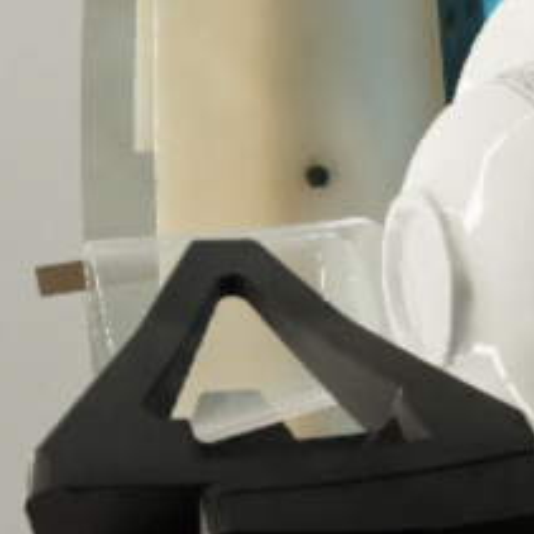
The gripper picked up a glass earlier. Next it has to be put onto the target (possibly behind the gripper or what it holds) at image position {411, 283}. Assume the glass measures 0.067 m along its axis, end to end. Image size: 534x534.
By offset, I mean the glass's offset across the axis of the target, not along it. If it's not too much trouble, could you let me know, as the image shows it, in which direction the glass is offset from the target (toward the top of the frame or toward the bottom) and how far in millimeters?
Toward the bottom of the frame, 2.8 mm
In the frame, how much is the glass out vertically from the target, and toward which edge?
2.8 mm, toward the bottom edge
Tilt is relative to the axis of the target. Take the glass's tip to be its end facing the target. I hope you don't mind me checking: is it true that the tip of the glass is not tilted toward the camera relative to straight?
Yes
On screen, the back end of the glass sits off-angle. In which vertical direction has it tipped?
Down
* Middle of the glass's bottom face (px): [383, 298]
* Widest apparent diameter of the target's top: 186 px
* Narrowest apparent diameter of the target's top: 67 px
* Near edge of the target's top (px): [448, 278]
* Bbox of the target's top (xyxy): [381, 191, 449, 376]
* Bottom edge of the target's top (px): [422, 378]
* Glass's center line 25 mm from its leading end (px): [285, 320]
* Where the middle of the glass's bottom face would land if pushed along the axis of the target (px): [410, 295]
